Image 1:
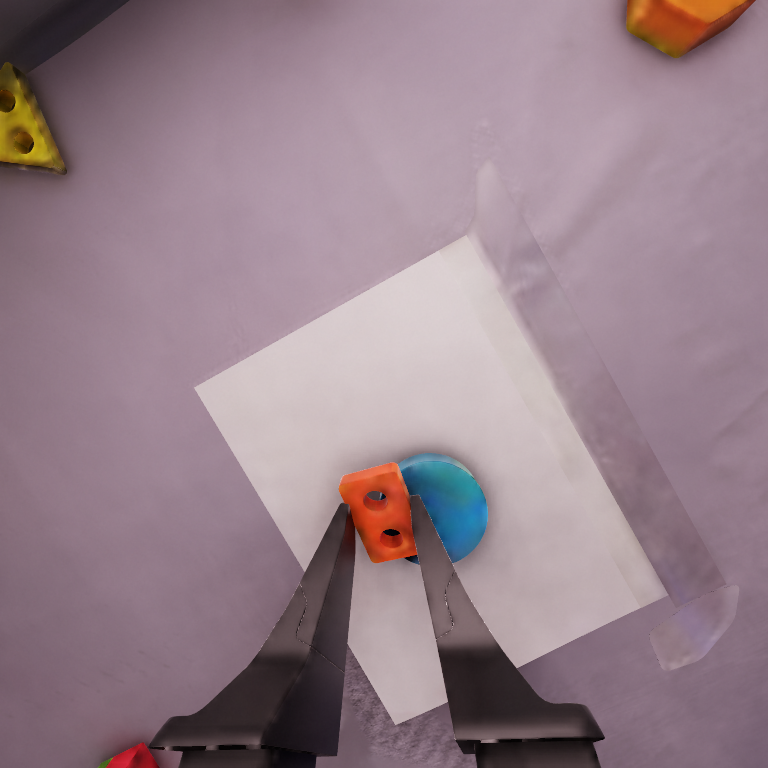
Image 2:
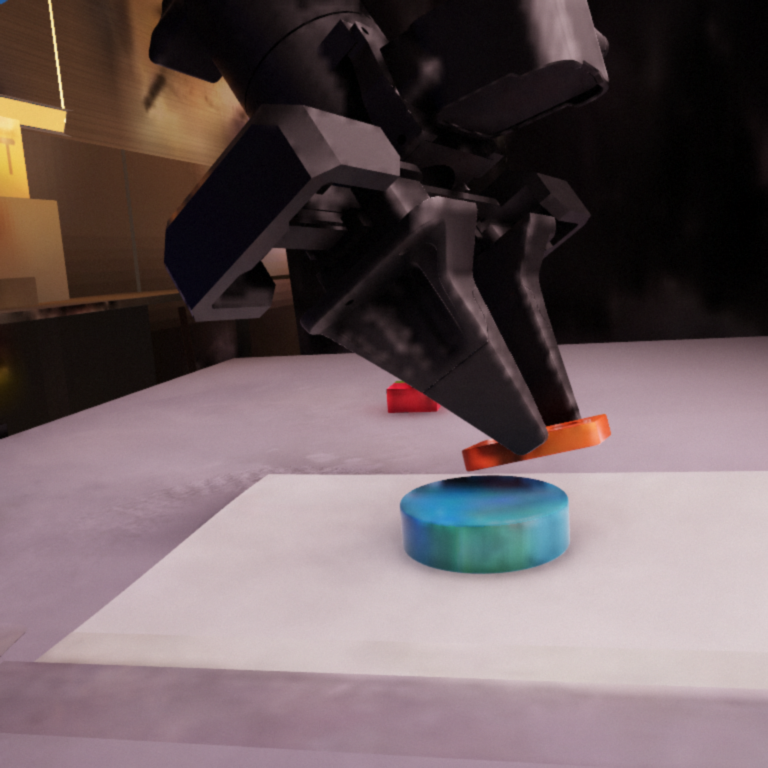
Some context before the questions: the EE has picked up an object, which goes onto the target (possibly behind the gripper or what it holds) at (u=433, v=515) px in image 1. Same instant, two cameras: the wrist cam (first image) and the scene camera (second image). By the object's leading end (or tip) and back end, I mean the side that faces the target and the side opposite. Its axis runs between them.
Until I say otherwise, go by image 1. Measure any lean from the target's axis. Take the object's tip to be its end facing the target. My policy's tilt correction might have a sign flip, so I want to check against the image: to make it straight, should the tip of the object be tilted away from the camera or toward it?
The tip should be tilted away from the camera.
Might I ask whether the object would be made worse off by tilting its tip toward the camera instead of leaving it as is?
Yes
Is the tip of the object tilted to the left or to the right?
The tip is tilted to the right.
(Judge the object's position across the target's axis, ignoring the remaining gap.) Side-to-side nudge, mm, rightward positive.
21.8 mm
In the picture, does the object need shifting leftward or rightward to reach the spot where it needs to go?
It needs shifting rightward.
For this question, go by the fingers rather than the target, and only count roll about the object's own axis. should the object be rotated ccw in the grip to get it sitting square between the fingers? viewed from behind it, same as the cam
no
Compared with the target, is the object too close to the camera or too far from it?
Too close
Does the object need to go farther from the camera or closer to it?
Farther from the camera, by 9.1 mm.
